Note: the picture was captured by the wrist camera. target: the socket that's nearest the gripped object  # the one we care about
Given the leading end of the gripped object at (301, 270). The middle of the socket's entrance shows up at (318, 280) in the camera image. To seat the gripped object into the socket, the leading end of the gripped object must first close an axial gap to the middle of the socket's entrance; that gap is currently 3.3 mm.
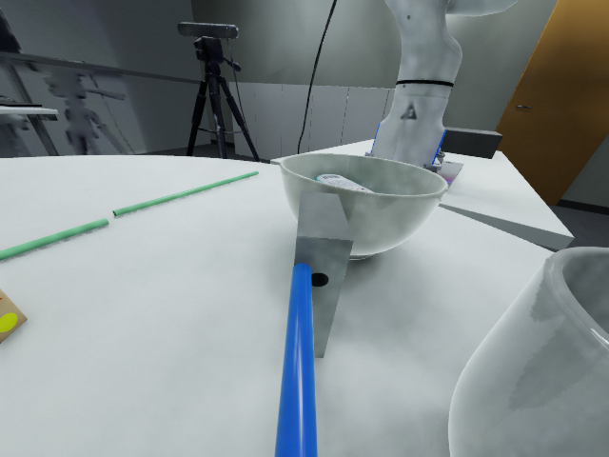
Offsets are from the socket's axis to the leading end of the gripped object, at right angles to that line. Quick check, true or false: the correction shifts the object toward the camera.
False

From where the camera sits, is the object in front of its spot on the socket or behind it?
in front

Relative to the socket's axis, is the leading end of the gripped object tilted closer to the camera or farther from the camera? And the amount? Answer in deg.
3.4° farther

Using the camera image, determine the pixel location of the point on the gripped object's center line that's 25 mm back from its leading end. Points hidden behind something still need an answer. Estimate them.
(299, 320)

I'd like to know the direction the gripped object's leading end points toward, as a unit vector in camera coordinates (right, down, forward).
[0.02, -0.45, 0.89]

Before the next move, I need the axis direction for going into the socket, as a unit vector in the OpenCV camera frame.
[0.02, -0.50, 0.86]

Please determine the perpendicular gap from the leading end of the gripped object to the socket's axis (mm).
11.5
